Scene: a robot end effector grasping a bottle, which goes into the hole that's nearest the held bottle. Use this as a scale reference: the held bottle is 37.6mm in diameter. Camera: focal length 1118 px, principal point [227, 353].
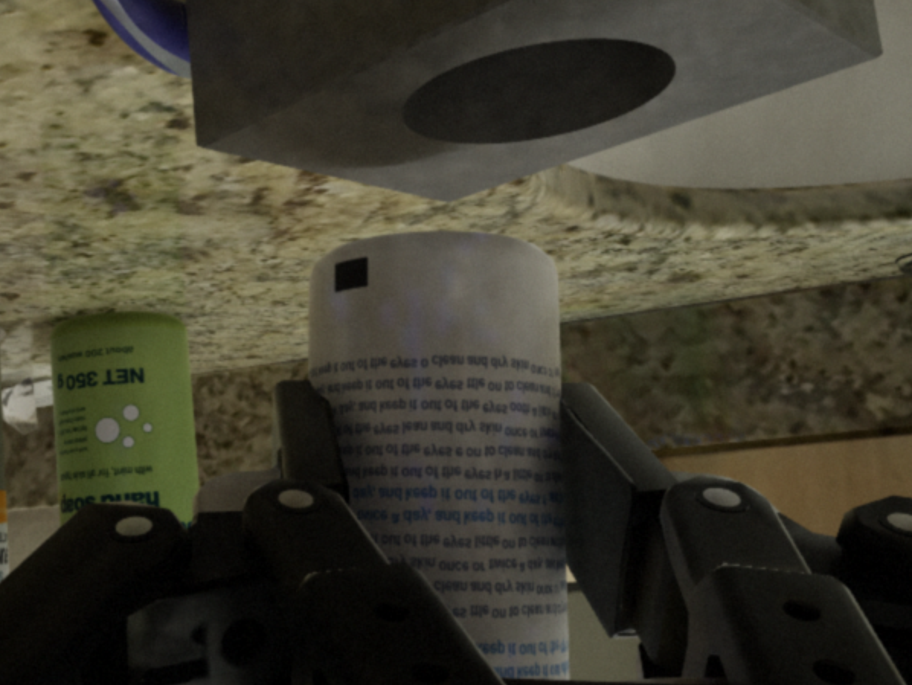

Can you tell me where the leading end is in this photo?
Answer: [430, 256]

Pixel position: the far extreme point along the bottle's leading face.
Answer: [438, 282]

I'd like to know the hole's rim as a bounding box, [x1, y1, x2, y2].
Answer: [402, 38, 675, 143]

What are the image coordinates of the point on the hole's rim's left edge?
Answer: [402, 118]

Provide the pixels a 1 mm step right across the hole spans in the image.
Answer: 7.2

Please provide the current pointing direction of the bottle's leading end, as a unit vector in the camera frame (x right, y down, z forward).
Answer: [0.02, -0.99, 0.16]

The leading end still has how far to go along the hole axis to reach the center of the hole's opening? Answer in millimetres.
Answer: 19.1 mm

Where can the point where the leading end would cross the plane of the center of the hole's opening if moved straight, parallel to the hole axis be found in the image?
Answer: [418, 138]

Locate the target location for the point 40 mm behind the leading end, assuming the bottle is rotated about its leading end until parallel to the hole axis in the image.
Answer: [458, 517]

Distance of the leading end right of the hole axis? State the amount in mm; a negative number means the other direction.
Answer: -17.7

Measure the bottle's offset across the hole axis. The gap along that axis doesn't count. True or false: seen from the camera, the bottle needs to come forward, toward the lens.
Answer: True

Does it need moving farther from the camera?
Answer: No.
